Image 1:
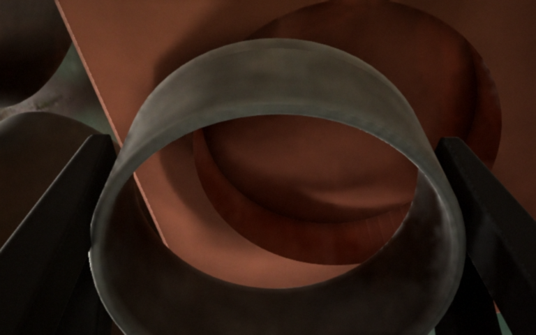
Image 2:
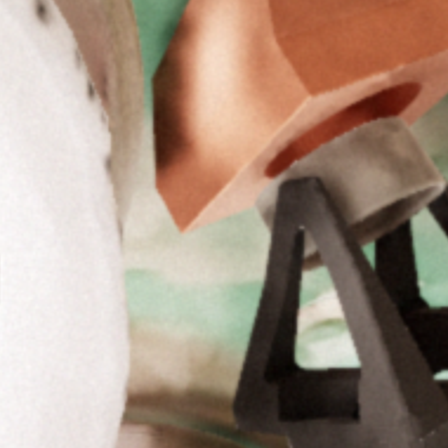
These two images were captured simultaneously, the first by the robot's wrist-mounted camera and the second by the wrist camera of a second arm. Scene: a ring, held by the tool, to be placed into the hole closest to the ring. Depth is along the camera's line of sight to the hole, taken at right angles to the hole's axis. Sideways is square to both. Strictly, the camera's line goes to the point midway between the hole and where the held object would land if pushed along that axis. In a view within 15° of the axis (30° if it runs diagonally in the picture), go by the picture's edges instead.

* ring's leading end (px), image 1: [275, 182]
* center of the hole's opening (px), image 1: [345, 150]
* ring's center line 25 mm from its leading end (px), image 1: [277, 269]
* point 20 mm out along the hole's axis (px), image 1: [359, 210]
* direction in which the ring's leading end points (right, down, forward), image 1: [0.00, -0.52, 0.85]
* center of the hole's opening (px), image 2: [342, 131]
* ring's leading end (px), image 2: [327, 163]
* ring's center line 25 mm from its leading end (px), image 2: [368, 227]
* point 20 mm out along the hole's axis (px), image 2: [373, 181]
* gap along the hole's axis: 8.8 mm
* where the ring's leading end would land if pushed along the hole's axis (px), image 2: [314, 141]
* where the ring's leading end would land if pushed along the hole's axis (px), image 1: [274, 157]
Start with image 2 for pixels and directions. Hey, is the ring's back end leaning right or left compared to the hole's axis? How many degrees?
right, 1 degree
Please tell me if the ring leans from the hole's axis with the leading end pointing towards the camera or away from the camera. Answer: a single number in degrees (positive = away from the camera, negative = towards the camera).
1
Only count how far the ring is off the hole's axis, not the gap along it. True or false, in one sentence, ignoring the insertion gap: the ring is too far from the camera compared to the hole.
False, it is not too far from the camera.
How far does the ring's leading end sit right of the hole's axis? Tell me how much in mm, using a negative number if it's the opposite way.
-9.9
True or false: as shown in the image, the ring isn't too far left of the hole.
False
